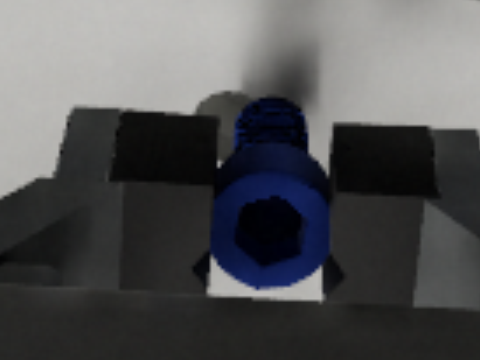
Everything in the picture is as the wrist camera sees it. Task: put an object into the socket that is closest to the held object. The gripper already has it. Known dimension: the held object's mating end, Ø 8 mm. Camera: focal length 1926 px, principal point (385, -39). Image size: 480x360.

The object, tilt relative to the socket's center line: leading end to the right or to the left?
Left
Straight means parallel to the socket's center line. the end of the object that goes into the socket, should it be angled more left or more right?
right
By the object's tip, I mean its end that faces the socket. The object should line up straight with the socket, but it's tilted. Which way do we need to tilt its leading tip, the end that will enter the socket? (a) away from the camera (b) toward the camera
b
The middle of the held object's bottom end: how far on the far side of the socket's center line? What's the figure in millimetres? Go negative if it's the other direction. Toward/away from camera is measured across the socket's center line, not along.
-3
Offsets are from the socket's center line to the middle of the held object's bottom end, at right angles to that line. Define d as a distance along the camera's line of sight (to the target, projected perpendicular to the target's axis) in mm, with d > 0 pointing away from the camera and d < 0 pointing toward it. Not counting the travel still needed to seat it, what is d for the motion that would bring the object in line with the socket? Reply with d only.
3
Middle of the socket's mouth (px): (231, 127)
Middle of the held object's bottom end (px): (271, 128)
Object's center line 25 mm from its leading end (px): (270, 217)
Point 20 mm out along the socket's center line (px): (200, 222)
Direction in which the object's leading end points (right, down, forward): [-0.05, -0.26, 0.96]
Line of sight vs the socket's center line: 31 deg
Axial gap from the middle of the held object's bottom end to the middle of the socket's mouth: 2 mm
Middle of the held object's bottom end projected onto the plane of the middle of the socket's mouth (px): (274, 118)
